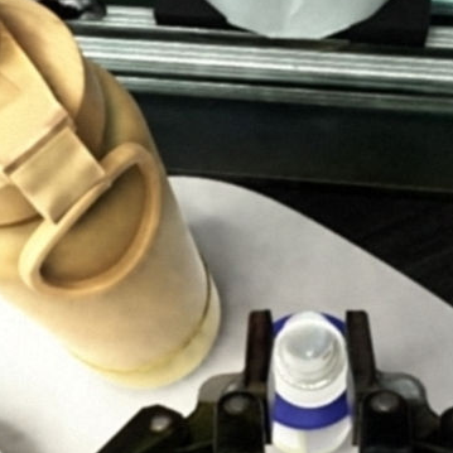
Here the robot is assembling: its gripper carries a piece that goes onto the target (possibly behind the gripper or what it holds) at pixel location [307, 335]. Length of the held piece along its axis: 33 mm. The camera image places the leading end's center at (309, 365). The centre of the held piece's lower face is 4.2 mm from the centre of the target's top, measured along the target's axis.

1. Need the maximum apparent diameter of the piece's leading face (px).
84

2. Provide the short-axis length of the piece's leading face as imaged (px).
83

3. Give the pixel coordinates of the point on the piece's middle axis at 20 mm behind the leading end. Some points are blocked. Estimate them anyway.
(309, 358)

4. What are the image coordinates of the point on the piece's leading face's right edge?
(351, 365)

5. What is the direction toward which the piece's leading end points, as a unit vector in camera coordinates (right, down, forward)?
[0.06, 0.09, 0.99]

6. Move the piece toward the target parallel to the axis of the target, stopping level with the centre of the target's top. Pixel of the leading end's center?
(309, 368)

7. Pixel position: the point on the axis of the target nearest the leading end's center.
(307, 331)

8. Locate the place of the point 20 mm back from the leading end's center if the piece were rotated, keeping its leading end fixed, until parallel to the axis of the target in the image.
(310, 350)

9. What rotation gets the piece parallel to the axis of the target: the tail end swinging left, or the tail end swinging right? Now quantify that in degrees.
1° right

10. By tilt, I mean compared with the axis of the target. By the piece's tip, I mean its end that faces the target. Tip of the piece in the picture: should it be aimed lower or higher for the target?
lower

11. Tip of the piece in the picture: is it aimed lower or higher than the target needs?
higher

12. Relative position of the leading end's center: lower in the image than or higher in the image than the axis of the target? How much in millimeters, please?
11.6 mm lower

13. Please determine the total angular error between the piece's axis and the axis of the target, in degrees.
7
